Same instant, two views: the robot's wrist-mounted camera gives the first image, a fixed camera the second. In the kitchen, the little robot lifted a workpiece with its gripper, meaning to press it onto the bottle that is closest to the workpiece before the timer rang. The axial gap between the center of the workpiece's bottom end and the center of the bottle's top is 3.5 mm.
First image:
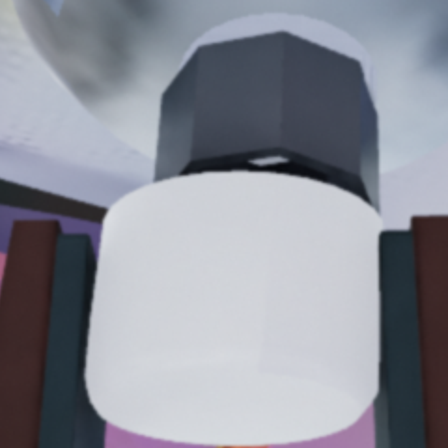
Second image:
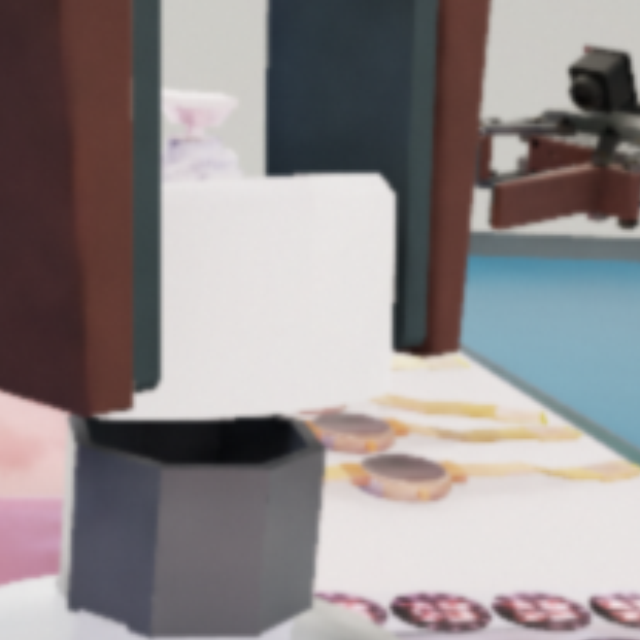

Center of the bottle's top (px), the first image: (267, 217)
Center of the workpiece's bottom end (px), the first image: (242, 232)
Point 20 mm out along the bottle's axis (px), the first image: (261, 389)
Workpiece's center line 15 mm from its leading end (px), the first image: (240, 376)
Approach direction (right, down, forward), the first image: [0.04, -0.83, 0.56]
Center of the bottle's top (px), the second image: (195, 432)
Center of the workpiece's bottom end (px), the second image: (233, 397)
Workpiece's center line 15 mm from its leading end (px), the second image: (222, 226)
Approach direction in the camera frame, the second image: [-0.09, 0.97, 0.24]
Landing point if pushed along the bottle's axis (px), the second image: (230, 435)
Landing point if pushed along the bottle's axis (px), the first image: (244, 204)
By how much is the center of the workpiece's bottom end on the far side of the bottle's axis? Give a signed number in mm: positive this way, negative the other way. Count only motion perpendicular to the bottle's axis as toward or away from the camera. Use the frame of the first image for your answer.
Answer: -2
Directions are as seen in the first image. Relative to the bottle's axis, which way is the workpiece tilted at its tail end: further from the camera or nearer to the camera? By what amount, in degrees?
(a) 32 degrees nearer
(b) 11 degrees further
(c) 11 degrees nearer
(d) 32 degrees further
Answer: b
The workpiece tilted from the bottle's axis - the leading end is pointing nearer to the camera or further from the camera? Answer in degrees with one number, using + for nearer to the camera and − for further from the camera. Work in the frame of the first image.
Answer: 11
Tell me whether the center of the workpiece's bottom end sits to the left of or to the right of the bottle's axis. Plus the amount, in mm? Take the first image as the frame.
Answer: Left, 2 mm
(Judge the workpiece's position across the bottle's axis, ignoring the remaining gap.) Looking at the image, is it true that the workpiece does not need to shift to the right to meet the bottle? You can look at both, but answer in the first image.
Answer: No
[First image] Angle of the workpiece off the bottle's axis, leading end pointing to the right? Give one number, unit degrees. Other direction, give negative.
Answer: -1
